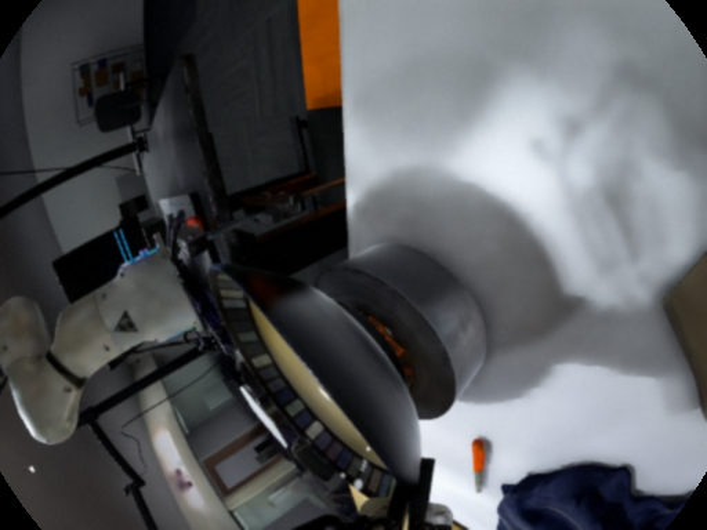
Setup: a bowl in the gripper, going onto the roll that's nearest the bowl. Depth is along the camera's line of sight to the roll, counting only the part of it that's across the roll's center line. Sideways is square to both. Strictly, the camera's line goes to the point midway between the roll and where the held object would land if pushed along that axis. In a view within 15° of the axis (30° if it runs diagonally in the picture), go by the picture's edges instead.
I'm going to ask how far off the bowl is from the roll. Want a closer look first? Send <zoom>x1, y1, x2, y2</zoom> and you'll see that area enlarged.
<zoom>220, 110, 570, 460</zoom>
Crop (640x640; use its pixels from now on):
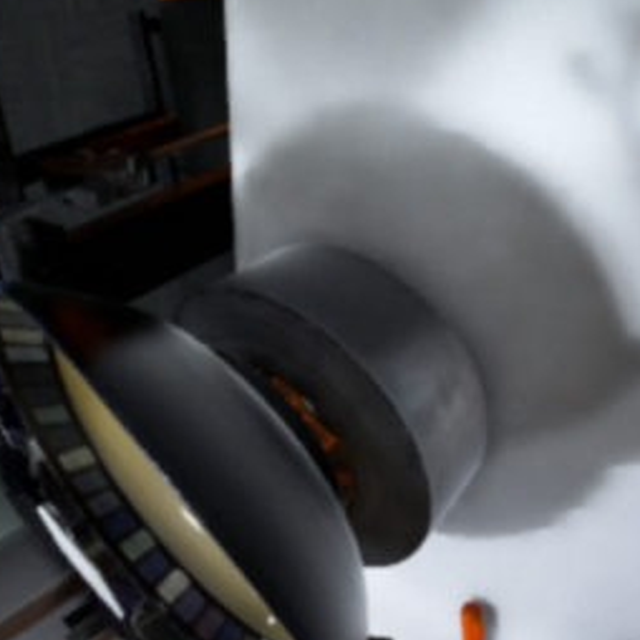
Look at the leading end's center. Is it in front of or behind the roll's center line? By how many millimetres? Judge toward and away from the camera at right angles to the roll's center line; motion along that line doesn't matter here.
Can't tell exactly from this view: probably between 13.0 mm in front and 2.0 mm in front. A closer look or another angle would help.
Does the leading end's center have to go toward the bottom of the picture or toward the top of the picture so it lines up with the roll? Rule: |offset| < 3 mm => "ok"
Down
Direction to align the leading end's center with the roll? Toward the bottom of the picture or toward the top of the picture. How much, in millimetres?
Down, 7.5 mm
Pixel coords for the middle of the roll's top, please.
(280, 445)
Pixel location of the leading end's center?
(249, 447)
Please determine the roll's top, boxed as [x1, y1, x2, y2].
[170, 288, 430, 567]
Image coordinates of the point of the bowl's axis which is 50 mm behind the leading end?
(152, 523)
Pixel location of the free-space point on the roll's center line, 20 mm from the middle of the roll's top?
(247, 472)
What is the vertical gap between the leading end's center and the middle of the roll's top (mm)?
15.7 mm
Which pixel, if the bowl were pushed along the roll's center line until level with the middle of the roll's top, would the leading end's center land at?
(276, 425)
